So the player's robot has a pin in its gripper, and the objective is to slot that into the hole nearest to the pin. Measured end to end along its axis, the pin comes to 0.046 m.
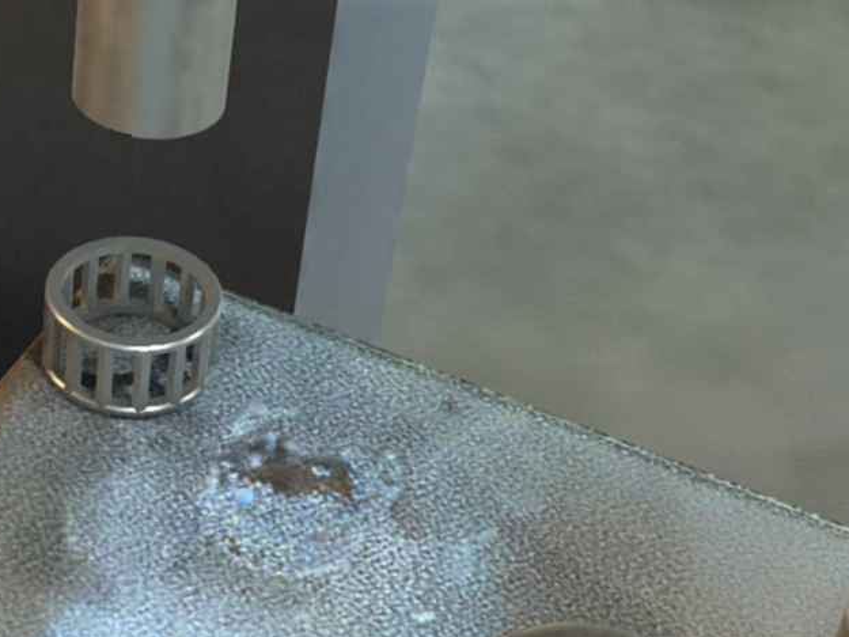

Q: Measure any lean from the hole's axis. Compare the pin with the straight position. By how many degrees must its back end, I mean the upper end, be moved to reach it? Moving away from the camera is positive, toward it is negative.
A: -4°

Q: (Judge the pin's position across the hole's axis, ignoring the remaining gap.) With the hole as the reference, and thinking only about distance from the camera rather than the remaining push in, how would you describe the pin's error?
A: Closer to the camera than the target
